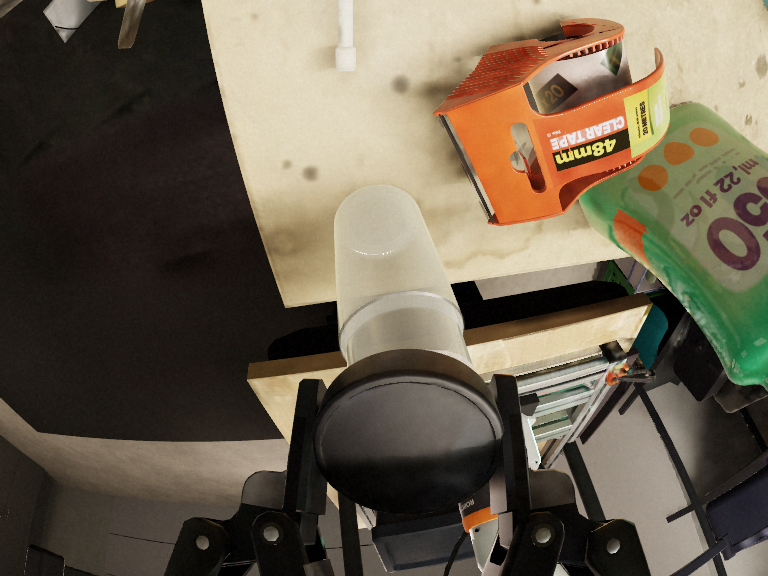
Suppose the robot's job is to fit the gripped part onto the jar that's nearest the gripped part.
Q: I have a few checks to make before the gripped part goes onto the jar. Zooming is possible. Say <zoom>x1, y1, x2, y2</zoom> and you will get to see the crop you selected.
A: <zoom>250, 210, 560, 520</zoom>
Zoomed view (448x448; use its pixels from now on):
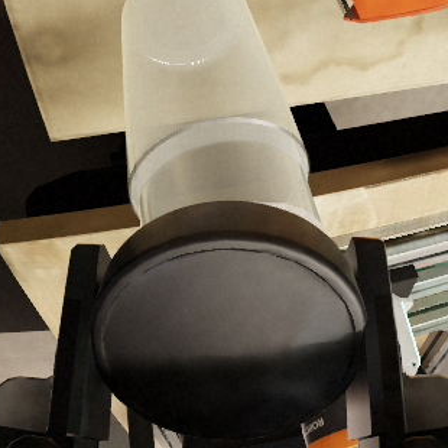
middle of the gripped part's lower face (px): [228, 315]
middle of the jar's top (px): [236, 259]
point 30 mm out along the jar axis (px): [262, 385]
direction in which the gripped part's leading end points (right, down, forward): [0.06, -0.27, 0.96]
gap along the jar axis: 16.1 mm
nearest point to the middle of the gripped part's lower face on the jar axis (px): [249, 323]
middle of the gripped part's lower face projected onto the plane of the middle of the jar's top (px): [216, 248]
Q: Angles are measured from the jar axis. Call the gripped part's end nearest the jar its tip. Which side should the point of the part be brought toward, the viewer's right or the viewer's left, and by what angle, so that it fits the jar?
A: The viewer's left, 6°
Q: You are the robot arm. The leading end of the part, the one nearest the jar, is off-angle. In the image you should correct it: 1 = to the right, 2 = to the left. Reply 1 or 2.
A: 2
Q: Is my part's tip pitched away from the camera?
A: Yes.
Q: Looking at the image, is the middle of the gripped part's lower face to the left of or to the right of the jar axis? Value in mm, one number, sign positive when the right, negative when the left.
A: -3.8
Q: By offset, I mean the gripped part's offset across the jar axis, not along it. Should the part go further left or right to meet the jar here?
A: right
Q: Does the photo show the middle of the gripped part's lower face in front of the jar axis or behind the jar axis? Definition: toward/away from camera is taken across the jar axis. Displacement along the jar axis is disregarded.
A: in front
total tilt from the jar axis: 28°
